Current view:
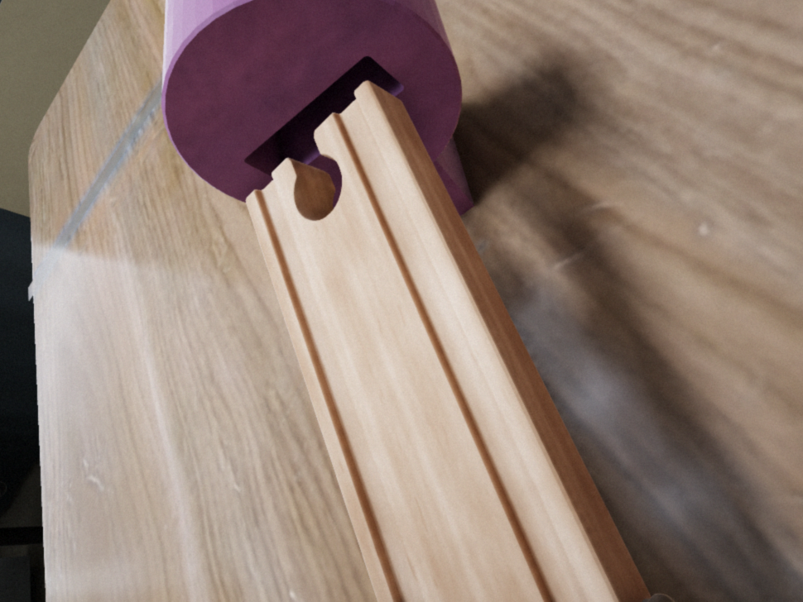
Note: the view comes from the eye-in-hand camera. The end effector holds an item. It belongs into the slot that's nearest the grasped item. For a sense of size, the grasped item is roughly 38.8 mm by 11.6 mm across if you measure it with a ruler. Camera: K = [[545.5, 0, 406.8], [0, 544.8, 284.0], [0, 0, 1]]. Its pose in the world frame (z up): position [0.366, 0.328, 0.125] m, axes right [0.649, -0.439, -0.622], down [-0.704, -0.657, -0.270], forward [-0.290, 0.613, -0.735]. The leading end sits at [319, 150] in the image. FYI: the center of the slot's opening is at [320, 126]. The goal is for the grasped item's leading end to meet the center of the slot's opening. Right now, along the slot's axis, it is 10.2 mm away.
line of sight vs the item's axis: 53°
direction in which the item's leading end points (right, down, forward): [-0.37, -0.85, 0.36]
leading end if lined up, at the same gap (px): [325, 160]
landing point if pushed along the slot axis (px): [314, 116]
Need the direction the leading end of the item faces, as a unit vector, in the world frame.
[0.25, 0.95, 0.19]
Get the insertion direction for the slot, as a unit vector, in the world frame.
[0.35, 0.94, 0.00]
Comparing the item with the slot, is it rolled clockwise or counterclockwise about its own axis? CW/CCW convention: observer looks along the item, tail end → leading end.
counterclockwise
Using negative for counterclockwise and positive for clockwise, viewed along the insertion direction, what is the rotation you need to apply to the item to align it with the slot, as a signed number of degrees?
+2°
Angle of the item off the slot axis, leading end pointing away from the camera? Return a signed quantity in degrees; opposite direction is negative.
-5
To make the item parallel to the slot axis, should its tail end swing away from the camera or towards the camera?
towards
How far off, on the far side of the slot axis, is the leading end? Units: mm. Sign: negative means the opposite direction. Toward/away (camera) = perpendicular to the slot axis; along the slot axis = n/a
-3.1
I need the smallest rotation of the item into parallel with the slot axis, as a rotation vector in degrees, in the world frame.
[-10, 4, -5]
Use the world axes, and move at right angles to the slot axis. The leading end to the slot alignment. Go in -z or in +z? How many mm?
-z, 3.0 mm
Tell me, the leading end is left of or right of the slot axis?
left
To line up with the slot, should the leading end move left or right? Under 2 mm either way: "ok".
ok
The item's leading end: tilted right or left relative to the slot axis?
left
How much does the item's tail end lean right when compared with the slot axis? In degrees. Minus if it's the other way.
11
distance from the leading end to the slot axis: 3.3 mm
